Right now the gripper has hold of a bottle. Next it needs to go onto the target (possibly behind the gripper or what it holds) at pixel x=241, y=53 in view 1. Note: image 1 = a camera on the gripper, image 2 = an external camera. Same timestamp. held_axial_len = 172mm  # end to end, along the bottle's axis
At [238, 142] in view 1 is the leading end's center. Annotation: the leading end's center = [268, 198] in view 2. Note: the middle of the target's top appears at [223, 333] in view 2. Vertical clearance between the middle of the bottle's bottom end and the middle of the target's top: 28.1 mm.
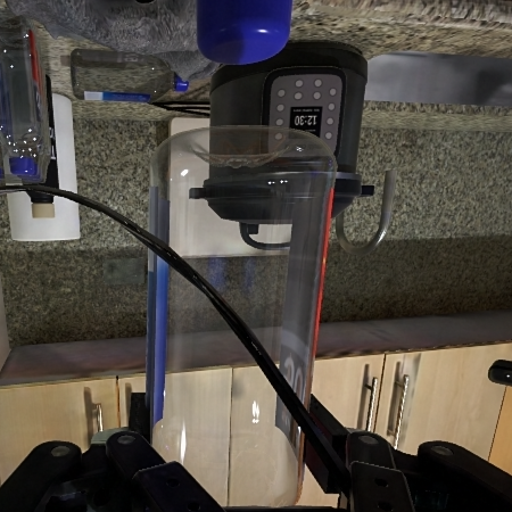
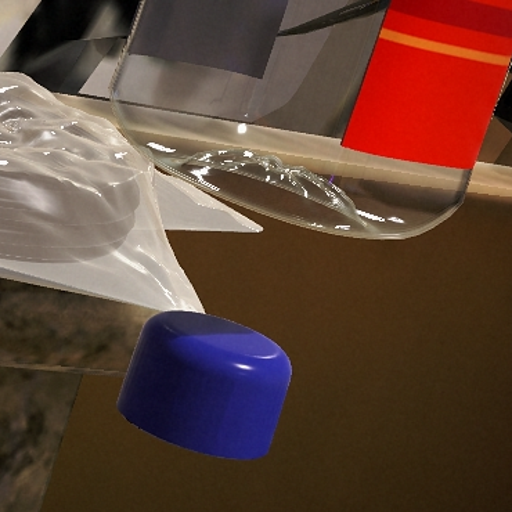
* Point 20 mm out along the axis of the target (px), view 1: [239, 118]
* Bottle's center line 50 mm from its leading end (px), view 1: [230, 283]
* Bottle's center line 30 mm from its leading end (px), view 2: [319, 51]
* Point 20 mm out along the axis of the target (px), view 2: [254, 237]
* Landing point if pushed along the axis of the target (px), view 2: [225, 332]
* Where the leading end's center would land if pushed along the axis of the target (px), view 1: [242, 52]
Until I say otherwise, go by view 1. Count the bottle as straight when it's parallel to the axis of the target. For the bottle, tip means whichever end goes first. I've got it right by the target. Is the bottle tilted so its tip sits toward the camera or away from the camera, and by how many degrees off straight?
Tip away from the camera, 4°
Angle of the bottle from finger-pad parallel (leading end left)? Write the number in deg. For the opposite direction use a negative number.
0
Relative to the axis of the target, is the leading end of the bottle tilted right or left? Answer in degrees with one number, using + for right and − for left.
+1
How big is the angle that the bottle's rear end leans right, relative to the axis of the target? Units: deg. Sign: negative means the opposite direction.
-1
